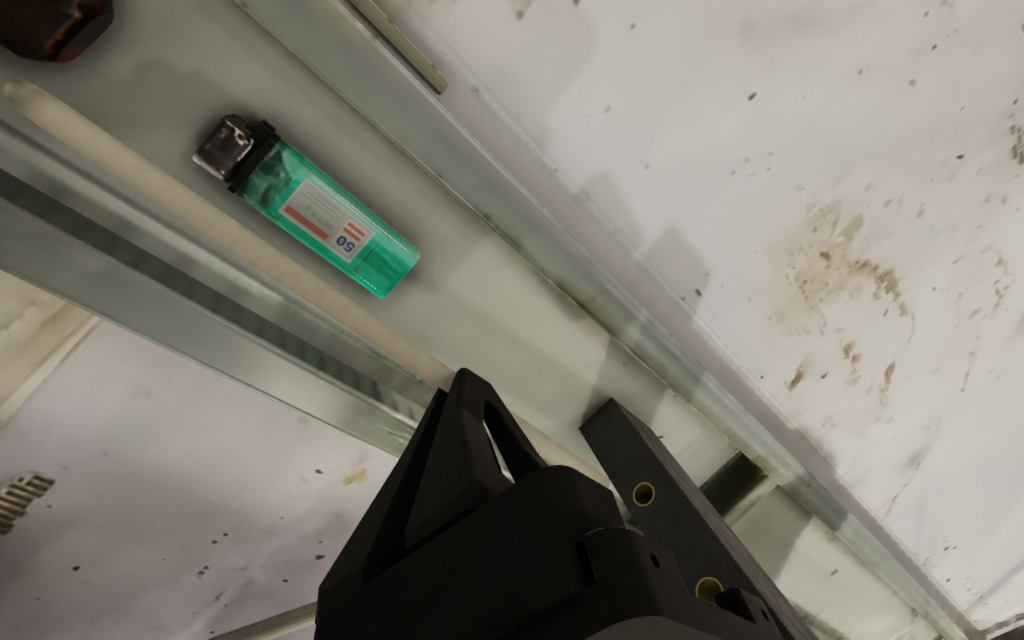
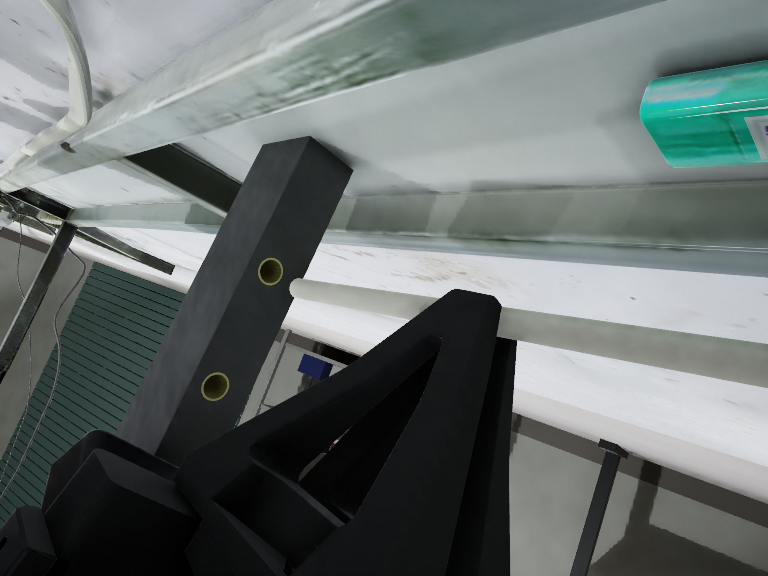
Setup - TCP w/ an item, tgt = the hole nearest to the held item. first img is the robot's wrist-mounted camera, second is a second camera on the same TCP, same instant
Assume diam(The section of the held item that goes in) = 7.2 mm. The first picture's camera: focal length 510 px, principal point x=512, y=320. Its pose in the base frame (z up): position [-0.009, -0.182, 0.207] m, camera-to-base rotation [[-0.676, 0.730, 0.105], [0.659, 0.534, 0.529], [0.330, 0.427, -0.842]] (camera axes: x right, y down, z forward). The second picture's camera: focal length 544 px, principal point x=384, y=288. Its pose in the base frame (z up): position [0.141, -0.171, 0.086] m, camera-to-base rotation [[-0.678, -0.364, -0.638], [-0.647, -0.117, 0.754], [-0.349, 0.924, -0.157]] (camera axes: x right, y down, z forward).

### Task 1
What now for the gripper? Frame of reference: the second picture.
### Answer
Shift the item 4.1 mm toward the top of the picture and 5.6 mm to the far side. Then slide it straight in.
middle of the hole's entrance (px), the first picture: x=643, y=494
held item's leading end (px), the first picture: x=603, y=484
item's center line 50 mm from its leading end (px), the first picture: x=527, y=433
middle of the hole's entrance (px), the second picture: x=270, y=271
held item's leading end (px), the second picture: x=297, y=288
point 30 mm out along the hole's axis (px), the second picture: x=310, y=279
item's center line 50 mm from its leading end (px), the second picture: x=390, y=303
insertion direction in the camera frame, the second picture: [-0.64, -0.11, 0.76]
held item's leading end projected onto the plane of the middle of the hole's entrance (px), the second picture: x=256, y=279
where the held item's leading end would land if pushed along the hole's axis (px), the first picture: x=642, y=509
